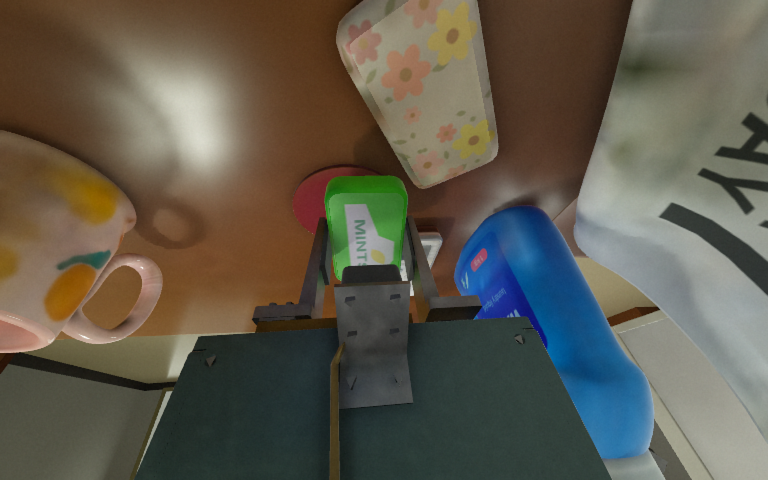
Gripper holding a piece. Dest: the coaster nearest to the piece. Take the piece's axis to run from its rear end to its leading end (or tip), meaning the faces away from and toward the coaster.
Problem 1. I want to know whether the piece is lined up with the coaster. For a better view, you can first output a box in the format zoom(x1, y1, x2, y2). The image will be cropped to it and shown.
zoom(220, 0, 510, 290)
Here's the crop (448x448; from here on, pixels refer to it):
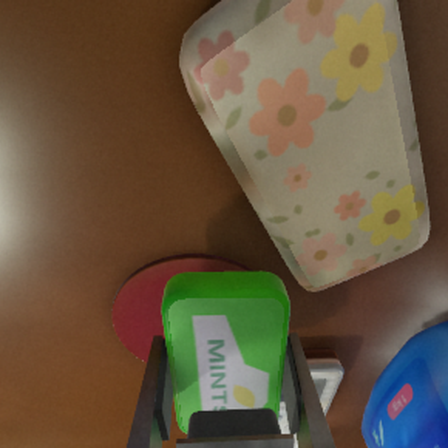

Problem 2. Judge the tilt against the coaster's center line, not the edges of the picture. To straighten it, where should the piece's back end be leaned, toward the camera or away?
It should be leaned away from the camera.

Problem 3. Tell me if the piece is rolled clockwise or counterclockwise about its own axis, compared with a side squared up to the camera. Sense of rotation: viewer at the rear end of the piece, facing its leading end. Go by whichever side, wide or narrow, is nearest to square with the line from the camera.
Clockwise

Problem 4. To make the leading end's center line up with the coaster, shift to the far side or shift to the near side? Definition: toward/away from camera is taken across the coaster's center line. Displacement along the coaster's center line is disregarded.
Far side

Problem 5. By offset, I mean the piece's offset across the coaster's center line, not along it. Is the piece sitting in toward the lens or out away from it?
in
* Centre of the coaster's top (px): (198, 326)
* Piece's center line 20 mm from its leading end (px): (228, 375)
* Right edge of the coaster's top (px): (280, 324)
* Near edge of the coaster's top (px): (192, 257)
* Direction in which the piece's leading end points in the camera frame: [-0.09, -0.64, 0.77]
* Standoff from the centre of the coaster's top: 27 mm
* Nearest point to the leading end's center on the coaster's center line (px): (199, 365)
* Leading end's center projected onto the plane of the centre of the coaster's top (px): (223, 310)
